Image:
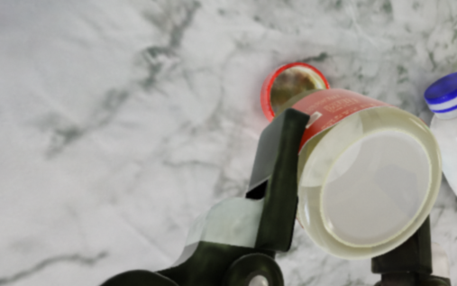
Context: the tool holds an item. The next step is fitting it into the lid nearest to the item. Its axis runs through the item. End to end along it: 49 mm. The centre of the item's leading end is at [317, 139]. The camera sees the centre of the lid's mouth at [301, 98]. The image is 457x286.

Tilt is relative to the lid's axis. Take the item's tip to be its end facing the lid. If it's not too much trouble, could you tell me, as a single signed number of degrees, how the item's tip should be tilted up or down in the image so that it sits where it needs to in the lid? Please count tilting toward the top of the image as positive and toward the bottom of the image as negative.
-12°

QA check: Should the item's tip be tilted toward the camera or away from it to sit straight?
The tip should be tilted 6° toward the camera.

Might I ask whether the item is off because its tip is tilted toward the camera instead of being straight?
No

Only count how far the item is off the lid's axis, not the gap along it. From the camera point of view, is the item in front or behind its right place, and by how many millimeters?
In front, 24.4 mm

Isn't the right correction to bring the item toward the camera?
No

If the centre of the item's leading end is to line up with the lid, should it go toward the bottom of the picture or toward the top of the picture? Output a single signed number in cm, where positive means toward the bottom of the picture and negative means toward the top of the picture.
-1.97

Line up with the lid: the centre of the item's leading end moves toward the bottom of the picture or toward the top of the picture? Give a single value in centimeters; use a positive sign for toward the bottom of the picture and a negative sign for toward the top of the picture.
-1.97
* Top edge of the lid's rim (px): [301, 64]
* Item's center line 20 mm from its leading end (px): [338, 156]
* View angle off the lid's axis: 24°
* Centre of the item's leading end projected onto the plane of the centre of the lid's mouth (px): [262, 130]
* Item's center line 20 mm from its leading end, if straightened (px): [344, 144]
